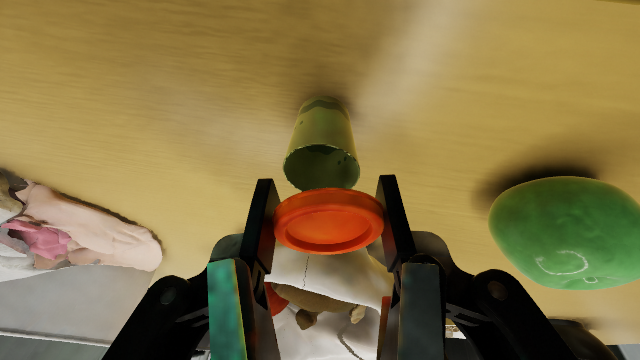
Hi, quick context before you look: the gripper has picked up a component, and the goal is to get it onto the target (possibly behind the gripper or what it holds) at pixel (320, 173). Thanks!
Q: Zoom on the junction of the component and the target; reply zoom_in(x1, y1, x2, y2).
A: zoom_in(230, 90, 410, 270)
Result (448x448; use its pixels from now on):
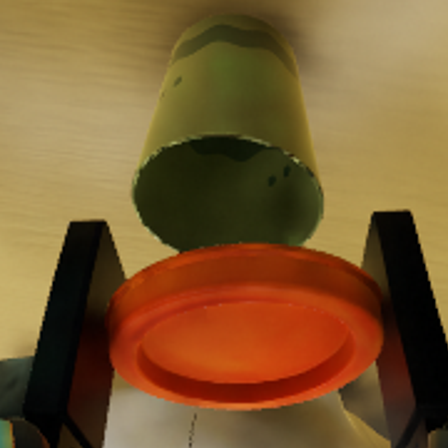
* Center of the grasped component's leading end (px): x=244, y=322
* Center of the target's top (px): x=225, y=208
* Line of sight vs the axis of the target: 49.8°
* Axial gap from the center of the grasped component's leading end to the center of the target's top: 30.8 mm
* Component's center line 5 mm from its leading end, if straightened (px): x=241, y=346
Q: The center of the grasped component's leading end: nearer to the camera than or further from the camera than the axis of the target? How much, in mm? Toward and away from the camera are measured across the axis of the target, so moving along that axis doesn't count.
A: Nearer, 4.1 mm
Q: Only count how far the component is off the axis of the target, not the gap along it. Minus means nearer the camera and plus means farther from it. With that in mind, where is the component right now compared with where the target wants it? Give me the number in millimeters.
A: -4.1 mm
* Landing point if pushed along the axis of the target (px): x=258, y=201
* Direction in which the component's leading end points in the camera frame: [-0.02, -0.77, 0.64]
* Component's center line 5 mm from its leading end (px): x=245, y=346
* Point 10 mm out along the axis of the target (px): x=219, y=243
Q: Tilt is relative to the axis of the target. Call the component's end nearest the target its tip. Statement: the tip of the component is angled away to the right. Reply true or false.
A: false
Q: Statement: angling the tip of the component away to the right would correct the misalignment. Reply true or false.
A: true
